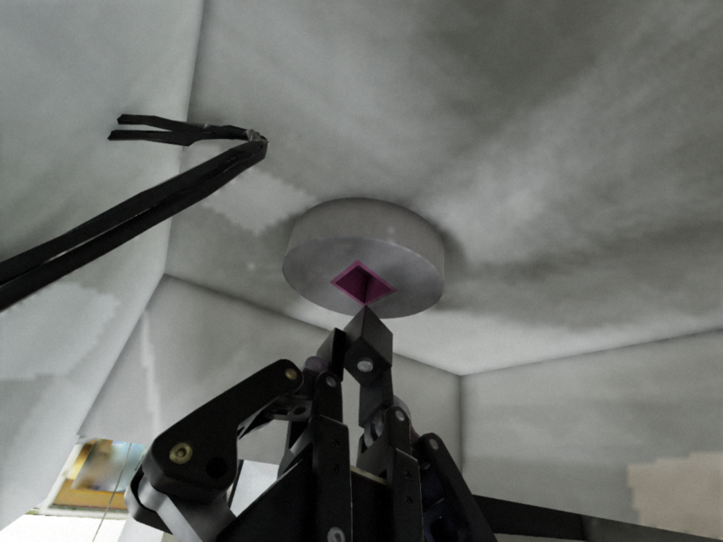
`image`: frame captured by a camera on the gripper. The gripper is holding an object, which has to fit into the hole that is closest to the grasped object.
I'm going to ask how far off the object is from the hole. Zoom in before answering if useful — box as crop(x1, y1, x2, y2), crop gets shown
crop(290, 200, 490, 400)
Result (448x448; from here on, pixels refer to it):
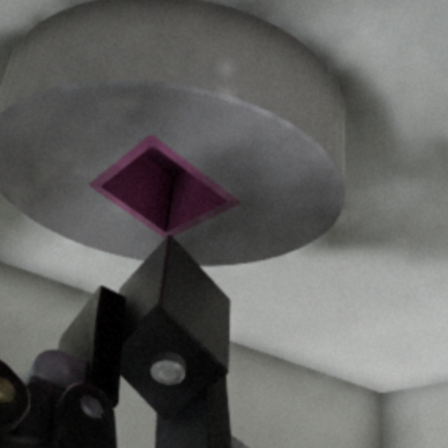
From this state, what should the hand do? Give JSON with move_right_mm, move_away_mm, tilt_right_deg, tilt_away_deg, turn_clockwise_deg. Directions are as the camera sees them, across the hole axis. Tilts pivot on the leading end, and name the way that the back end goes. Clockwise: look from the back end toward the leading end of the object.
{"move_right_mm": -6.6, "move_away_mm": -25.0, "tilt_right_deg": 0, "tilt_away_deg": 26, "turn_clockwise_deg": 0}
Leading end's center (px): (171, 293)
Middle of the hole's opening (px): (159, 193)
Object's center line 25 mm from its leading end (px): (162, 367)
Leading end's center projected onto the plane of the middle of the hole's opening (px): (179, 240)
